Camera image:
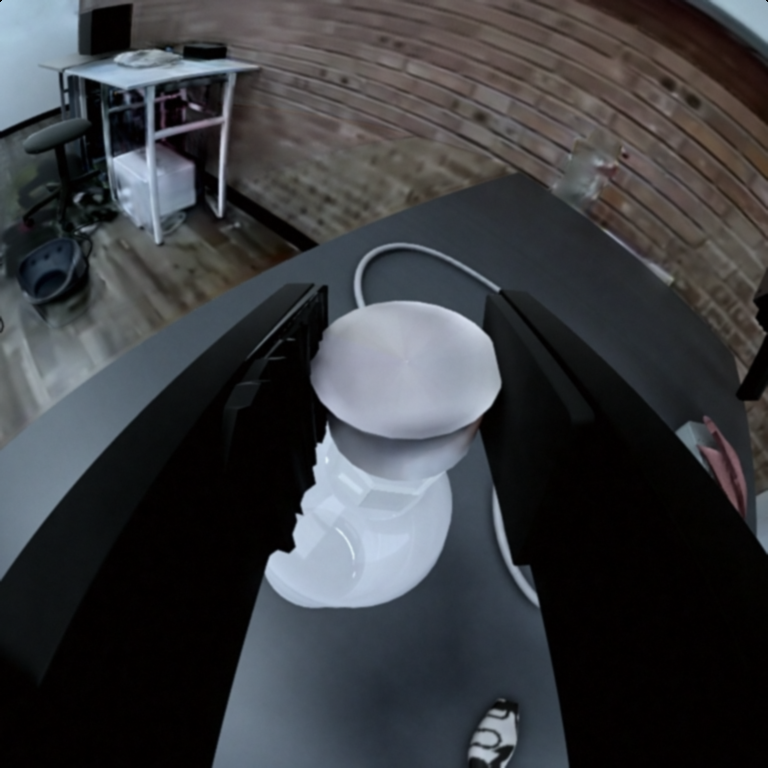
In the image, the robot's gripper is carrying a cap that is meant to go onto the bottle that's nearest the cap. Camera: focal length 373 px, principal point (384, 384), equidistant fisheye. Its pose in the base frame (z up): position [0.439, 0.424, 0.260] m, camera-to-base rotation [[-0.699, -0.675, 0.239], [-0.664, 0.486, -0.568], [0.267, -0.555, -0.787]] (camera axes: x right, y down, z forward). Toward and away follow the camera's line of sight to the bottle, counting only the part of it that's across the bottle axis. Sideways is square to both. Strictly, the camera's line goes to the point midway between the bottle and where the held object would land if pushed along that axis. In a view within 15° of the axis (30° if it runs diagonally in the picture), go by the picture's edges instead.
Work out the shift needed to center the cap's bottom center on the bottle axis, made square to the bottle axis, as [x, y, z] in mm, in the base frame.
[-2.4, 1.9, 0.0]
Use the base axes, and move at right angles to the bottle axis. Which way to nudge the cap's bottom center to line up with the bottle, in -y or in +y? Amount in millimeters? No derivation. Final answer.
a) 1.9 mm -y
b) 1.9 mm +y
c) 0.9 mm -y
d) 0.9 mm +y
b
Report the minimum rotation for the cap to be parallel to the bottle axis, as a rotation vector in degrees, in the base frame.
[6, -16, 0]
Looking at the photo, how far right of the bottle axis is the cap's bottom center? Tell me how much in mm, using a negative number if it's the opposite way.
-1.8
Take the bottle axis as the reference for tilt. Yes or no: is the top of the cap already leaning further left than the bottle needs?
yes
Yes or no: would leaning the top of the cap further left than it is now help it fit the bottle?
no
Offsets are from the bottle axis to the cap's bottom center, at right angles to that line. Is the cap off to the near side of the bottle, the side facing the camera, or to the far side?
far
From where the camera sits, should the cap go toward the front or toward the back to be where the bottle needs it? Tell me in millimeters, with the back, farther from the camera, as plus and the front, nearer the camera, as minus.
-2.4 mm
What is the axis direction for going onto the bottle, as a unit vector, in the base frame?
[0.00, 0.00, -1.00]
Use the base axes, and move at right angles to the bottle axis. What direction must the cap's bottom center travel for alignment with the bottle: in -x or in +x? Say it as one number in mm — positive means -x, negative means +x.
2.4
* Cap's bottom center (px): (403, 414)
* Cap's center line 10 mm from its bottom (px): (405, 382)
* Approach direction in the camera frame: [-0.27, 0.56, 0.79]
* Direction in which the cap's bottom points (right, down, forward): [0.00, 0.67, 0.74]
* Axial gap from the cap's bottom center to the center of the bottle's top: 5.7 mm
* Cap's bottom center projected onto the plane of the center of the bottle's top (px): (395, 426)
